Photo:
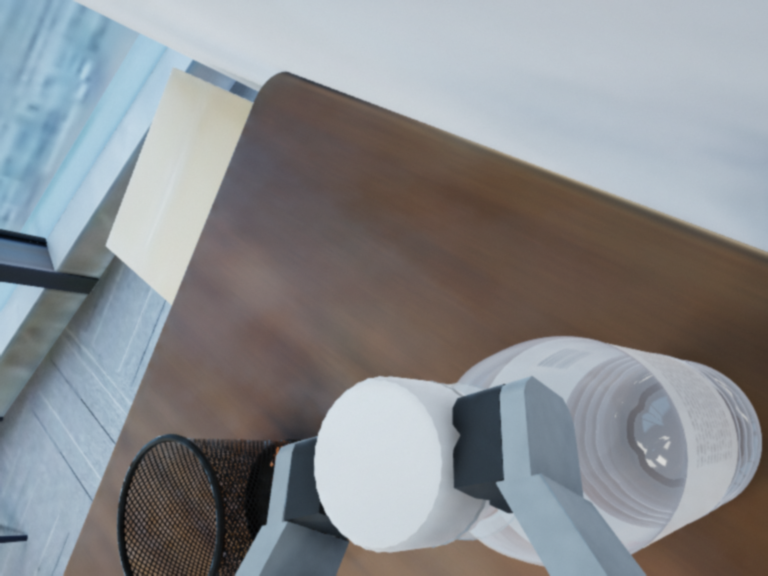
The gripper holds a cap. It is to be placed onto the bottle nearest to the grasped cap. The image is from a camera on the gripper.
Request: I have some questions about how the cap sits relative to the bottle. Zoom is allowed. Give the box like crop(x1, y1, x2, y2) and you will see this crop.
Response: crop(340, 286, 630, 576)
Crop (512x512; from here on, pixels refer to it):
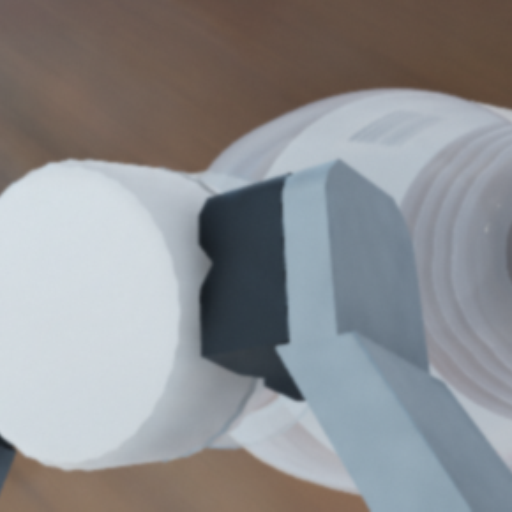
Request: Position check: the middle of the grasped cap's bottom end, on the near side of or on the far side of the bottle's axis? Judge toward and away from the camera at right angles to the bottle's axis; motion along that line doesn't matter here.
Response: near side
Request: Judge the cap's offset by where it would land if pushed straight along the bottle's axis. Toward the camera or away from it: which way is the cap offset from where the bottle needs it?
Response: Toward
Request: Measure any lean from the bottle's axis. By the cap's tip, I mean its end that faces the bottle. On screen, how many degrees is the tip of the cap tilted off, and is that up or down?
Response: 3.3°, down
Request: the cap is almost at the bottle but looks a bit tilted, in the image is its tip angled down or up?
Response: its tip is angled down.
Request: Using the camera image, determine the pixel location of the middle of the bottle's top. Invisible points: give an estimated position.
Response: (207, 307)
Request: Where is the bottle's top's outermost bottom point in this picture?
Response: (226, 449)
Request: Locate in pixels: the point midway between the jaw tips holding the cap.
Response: (129, 232)
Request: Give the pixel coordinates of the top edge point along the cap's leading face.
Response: (145, 172)
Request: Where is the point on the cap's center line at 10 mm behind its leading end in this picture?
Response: (105, 309)
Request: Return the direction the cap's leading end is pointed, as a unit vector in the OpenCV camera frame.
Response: [0.61, 0.20, 0.77]
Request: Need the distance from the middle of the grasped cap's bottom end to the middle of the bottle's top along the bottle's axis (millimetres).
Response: 14.3 mm
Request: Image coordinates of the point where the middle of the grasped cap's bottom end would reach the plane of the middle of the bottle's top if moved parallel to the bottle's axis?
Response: (224, 302)
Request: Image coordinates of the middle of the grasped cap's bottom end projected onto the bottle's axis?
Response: (141, 314)
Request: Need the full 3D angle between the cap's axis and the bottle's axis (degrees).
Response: 3.4°
